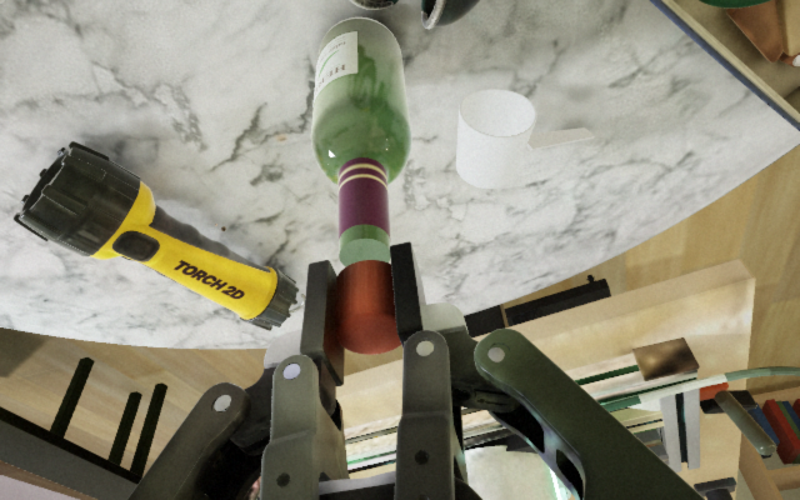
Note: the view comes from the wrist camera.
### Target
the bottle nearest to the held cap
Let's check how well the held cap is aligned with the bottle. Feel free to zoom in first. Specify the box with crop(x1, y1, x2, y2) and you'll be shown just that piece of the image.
crop(210, 140, 470, 400)
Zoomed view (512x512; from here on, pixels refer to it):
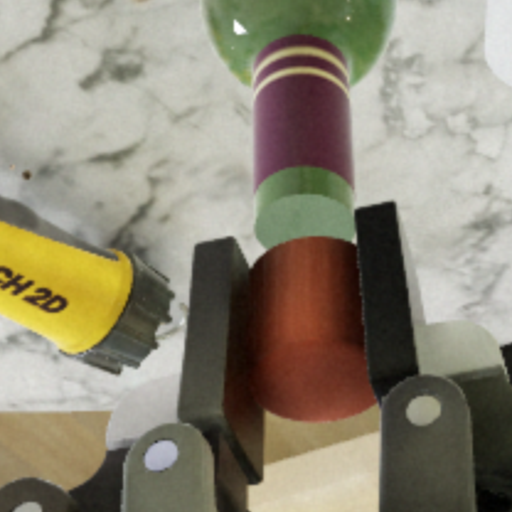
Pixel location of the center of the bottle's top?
(305, 229)
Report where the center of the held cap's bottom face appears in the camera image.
(315, 282)
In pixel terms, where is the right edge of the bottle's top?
(356, 227)
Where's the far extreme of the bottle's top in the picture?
(306, 261)
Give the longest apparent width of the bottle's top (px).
102 px
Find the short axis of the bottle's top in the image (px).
68 px
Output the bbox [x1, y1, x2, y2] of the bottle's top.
[253, 193, 356, 261]
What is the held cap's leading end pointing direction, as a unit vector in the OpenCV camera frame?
[-0.07, -0.70, 0.71]
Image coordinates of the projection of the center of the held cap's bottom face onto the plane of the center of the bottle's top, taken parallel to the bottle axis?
(312, 186)
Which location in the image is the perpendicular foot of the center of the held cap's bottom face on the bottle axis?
(307, 323)
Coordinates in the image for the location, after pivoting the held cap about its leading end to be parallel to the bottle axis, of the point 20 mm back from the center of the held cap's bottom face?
(318, 379)
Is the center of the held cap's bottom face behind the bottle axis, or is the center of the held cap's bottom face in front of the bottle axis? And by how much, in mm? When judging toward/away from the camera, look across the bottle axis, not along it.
In front, 12 mm
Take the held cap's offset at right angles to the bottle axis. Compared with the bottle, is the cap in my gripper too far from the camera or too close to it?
It's too close to the camera.
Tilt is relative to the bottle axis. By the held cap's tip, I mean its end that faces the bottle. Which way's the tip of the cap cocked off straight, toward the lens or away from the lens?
Away
